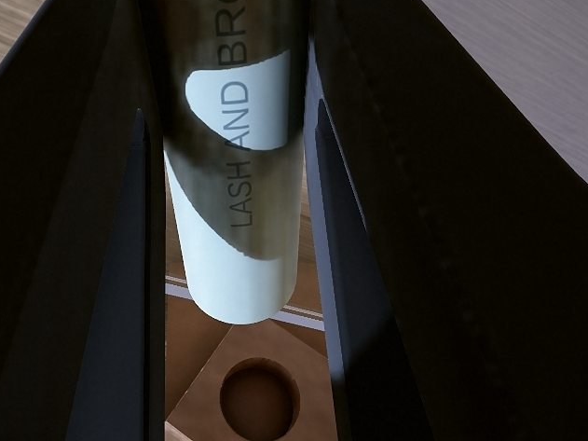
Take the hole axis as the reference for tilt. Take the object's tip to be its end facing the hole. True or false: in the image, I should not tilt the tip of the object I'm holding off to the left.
False

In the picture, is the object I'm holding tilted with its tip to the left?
No

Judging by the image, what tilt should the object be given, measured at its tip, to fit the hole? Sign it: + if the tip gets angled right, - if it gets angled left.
-9°

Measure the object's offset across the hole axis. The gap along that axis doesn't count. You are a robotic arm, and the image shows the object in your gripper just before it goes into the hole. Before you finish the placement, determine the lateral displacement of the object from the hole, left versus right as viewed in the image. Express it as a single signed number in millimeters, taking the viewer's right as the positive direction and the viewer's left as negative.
-14.4 mm

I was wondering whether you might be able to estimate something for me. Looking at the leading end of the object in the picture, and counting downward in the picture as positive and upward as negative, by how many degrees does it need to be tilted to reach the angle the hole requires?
-7°

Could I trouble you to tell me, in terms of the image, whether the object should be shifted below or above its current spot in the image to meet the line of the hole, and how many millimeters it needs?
Above, 0.7 mm

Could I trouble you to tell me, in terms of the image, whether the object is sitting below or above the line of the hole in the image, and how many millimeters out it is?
Below, 0.7 mm

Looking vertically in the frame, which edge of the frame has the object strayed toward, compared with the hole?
The bottom edge
